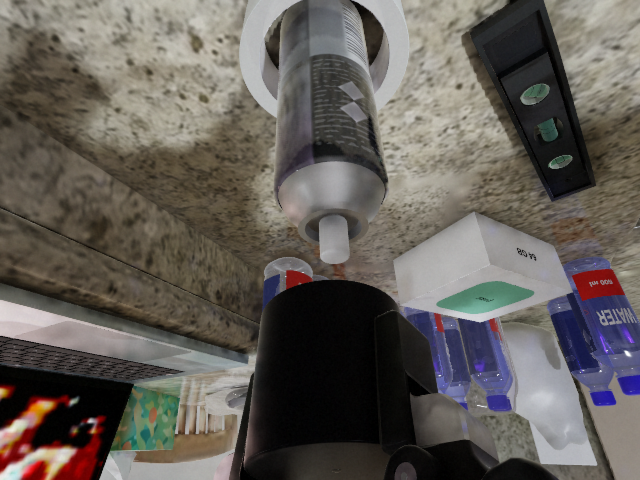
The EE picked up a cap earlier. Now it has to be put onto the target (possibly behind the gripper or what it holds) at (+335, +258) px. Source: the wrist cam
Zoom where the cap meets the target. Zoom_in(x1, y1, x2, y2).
zoom_in(200, 190, 480, 470)
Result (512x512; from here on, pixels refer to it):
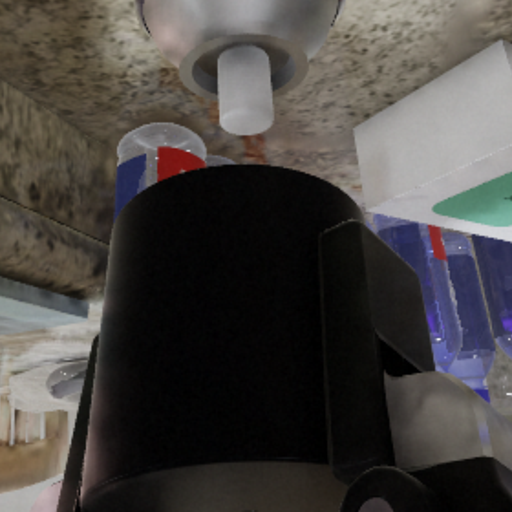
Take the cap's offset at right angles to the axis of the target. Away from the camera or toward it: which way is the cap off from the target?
away
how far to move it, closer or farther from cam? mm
closer, 2 mm
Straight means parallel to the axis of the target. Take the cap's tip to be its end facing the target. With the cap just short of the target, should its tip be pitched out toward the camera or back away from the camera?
Out toward the camera
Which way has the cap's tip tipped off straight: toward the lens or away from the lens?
Away from the lens, by 15°.
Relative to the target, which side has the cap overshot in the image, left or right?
Left
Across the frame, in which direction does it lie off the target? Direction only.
left
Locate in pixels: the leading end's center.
(239, 242)
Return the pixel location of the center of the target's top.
(247, 125)
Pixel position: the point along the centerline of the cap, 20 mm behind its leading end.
(243, 338)
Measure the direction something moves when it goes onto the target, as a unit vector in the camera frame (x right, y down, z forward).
[-0.03, -0.86, 0.51]
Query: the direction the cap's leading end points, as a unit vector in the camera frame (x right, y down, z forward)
[-0.01, -0.70, 0.71]
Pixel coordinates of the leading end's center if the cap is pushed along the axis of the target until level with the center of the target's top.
(233, 130)
